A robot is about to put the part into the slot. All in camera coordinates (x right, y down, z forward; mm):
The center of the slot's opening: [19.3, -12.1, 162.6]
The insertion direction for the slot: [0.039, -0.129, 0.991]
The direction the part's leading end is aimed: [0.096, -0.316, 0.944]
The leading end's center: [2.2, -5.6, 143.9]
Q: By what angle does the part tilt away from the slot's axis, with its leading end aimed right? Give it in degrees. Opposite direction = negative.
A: 3
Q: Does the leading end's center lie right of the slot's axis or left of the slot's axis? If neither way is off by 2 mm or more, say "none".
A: Left
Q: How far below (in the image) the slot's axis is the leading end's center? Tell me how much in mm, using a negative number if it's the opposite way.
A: 4.0
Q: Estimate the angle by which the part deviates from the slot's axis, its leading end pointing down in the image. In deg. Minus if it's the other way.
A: -11
